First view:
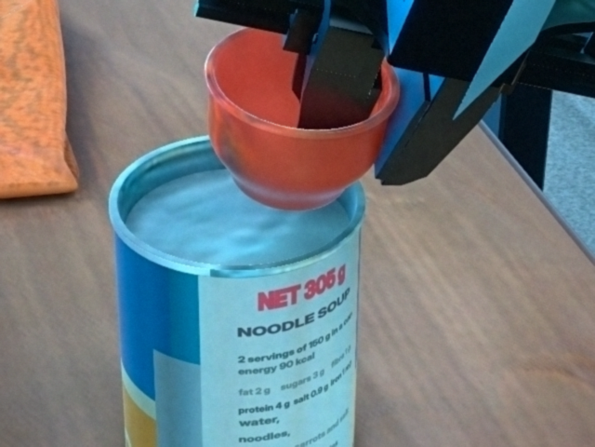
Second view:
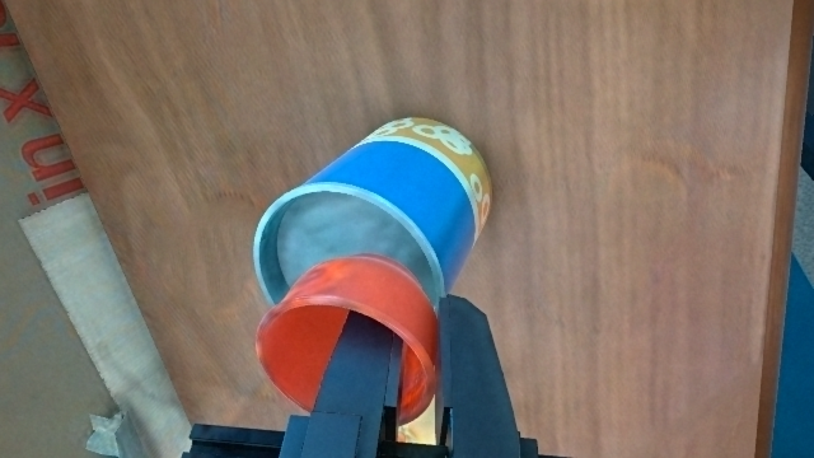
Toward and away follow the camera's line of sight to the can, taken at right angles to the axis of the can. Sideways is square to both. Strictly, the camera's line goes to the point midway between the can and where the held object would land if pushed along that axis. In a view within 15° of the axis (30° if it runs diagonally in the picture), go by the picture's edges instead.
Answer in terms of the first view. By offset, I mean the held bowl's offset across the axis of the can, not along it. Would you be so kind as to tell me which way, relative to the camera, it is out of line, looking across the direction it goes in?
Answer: Away from the camera

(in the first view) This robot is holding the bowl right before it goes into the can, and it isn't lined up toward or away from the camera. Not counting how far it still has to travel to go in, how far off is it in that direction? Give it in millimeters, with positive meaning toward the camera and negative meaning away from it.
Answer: -3 mm

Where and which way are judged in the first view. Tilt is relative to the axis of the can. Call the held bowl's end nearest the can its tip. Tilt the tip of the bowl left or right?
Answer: Right

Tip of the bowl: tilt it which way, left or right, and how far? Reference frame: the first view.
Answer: 6° to the right

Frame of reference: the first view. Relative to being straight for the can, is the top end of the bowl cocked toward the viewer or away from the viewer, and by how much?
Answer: Toward the viewer, 7°

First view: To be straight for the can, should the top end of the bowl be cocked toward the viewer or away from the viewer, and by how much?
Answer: Away from the viewer, 7°

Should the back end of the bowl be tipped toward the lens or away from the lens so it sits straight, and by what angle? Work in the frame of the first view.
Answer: Away from the lens, 7°

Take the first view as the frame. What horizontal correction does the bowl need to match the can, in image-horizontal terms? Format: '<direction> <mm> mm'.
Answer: left 13 mm

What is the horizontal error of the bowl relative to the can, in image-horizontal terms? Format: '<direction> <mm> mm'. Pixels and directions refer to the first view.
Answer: right 13 mm

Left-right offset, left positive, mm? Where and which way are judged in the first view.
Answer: -13 mm
